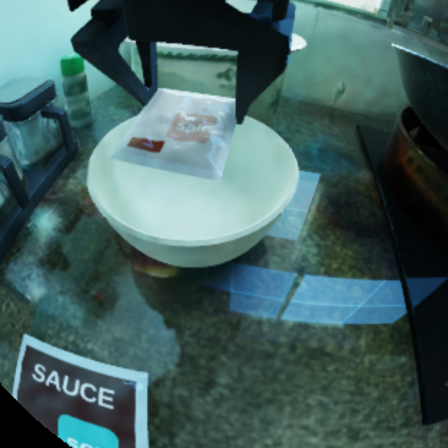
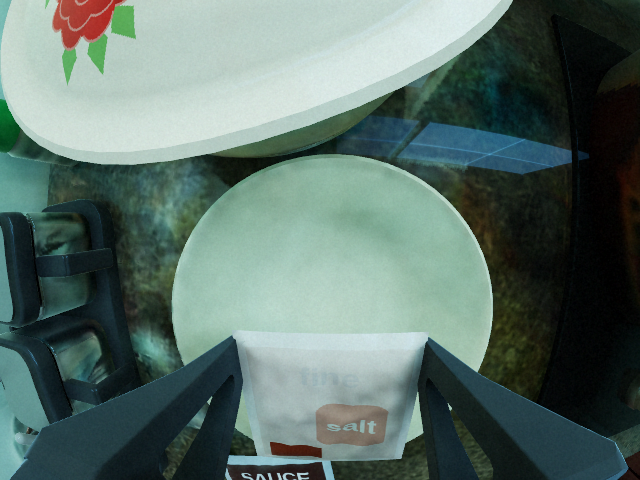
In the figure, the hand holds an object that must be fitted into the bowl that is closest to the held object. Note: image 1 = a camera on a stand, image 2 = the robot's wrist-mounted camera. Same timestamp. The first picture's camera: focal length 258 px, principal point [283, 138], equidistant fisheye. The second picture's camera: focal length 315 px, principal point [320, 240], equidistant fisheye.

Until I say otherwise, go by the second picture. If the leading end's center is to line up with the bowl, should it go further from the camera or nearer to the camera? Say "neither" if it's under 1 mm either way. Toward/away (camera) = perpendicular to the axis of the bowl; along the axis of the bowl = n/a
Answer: Nearer

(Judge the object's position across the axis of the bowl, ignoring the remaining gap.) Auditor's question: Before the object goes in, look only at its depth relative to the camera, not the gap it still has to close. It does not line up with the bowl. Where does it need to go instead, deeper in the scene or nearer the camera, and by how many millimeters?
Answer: Nearer the camera, 20 mm

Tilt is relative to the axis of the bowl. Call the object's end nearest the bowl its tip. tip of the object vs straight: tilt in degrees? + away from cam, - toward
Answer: -12°

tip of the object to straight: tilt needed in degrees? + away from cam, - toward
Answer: +12°

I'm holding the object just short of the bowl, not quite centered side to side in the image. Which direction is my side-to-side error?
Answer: Rightward.

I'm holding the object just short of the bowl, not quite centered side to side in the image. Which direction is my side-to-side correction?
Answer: Leftward.

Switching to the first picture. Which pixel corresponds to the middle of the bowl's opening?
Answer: [191, 152]

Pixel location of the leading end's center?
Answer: [181, 125]

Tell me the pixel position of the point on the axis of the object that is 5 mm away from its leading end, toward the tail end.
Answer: [181, 119]

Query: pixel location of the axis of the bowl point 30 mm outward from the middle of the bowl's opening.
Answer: [191, 116]

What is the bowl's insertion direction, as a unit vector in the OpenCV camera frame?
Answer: [-0.18, 0.84, 0.51]

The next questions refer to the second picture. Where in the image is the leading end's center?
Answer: [329, 410]

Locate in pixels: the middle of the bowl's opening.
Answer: [330, 333]

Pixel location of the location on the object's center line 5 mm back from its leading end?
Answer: [329, 419]

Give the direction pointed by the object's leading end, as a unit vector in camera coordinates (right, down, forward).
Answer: [0.05, -0.27, 0.96]

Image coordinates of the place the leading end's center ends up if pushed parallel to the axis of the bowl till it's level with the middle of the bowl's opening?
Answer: [331, 370]

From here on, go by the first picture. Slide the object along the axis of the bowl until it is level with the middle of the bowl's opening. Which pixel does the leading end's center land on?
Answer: [183, 168]
